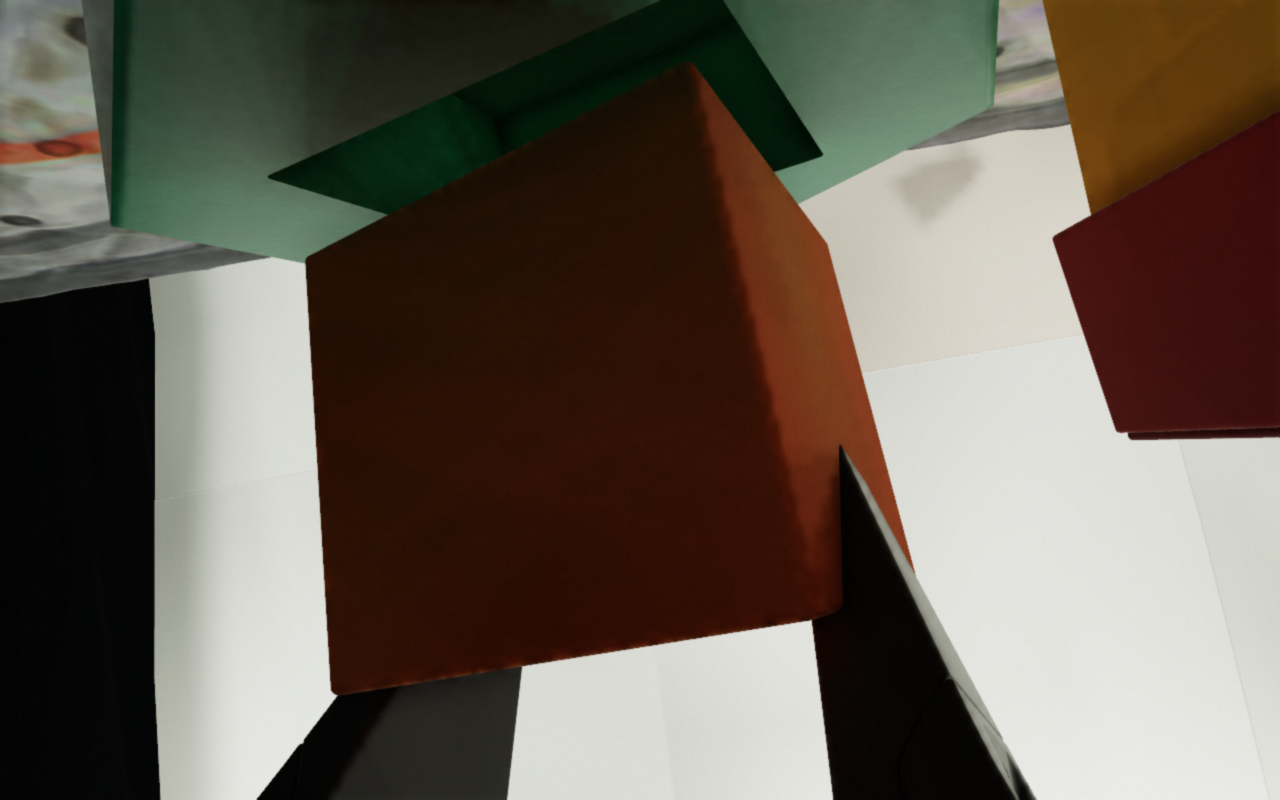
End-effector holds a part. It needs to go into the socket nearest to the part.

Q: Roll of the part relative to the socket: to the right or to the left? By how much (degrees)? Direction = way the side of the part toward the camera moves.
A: Left, 2°
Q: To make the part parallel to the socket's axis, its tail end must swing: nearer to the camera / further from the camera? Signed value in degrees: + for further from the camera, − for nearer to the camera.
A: +11
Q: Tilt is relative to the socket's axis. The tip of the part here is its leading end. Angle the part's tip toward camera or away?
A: toward
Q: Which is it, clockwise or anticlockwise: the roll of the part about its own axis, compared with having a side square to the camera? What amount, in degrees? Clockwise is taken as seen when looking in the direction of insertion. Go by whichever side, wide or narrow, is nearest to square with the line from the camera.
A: Anticlockwise, 27°
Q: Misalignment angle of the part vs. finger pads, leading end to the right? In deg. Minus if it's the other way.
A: -1
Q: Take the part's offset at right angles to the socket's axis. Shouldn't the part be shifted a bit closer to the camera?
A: Yes
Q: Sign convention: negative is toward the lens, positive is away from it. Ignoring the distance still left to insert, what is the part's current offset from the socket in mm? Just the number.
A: 7.3
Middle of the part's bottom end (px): x=592, y=247
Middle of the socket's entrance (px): x=580, y=165
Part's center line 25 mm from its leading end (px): x=619, y=403
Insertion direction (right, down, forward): [-0.18, -0.98, 0.07]
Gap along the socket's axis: 10.1 mm
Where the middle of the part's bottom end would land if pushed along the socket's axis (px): x=581, y=183
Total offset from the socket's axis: 7.3 mm
